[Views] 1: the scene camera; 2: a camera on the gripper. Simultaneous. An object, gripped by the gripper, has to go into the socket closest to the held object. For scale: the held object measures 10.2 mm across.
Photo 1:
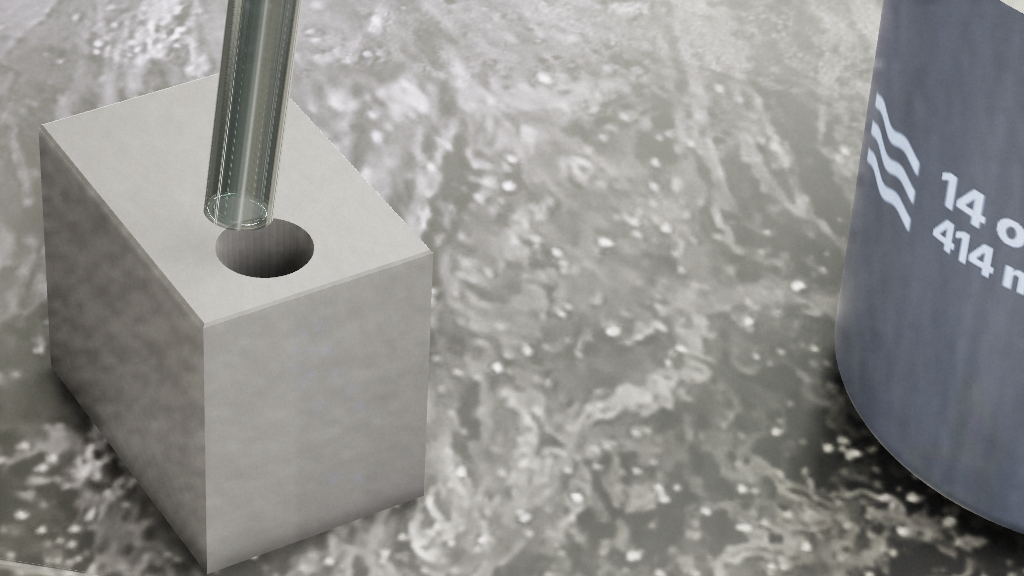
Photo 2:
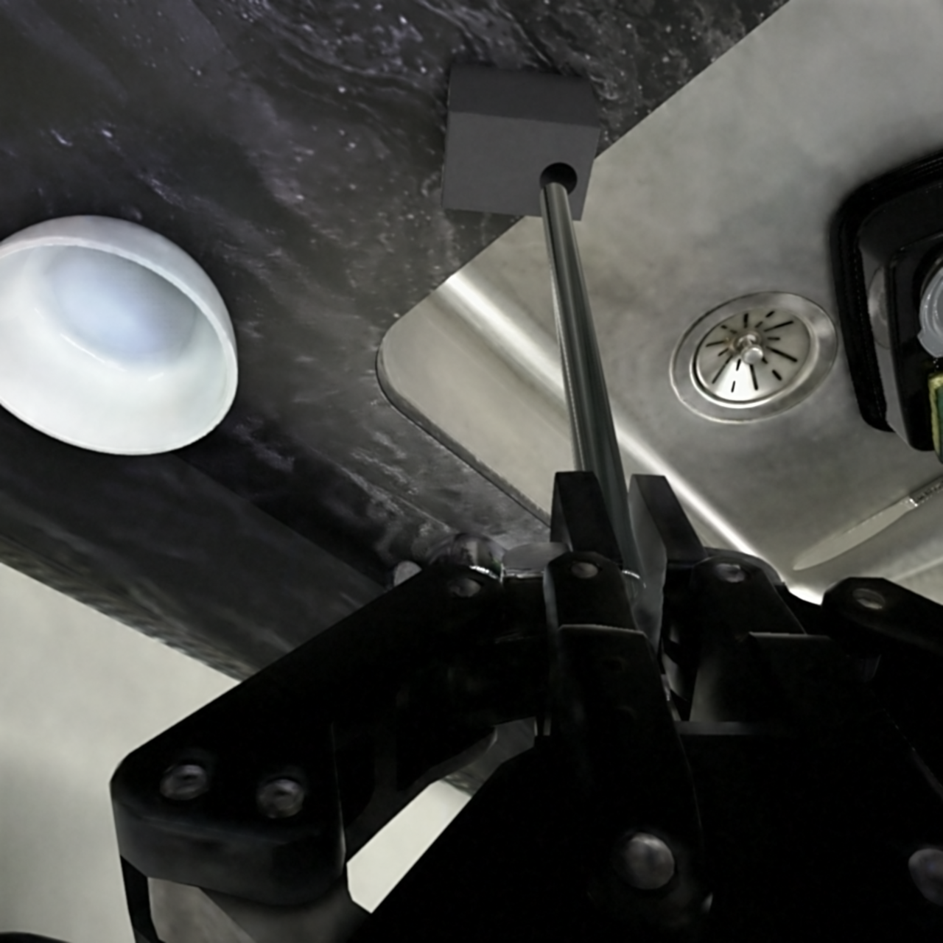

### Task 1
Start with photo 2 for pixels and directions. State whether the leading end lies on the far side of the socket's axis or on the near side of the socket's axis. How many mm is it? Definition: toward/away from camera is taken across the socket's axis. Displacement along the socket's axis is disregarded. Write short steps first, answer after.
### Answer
Photo 2: leading end at (553, 196), socket at (558, 180)
Photo 1: leading end at (238, 212), socket at (264, 247)
Let g be the gap along the axis, d the offset away from photo 2's camera, and s the offset to the right in photo 2
s ≈ -2.6 mm
In photo 2 it looks 5.2 mm out along the axis: 0.45 g + 0.9 d + 0.01 s = 5.2
In photo 1 it looks 5.1 mm out along the axis: 0.79 g - 0.43 d - 0.43 s = 5.1
Solving: g = 6.4 mm, d = 2.6 mm
Answer: far side, 2.6 mm
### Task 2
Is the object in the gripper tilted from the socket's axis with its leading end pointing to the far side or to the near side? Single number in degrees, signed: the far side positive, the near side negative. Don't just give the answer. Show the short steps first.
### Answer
Leading end at (553, 196)
50 mm back along its center line: (561, 247)
If it were straight, that would be at (562, 267)
The difference has a component of 19.0 px to the near side
At about 2.66 px/mm, that's 19.0 / 2.66 = 7.1 mm
Its back end leans asin(7.1 / 50) = 8° that way, so its leading end points to the far side
Answer: 8
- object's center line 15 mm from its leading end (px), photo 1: (249, 122)
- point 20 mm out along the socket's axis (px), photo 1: (264, 135)
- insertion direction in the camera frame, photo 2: [0.00, -0.70, 0.72]
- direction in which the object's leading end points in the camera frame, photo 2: [0.02, -0.59, 0.81]
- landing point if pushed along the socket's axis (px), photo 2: (552, 188)
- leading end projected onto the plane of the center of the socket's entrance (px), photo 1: (238, 247)
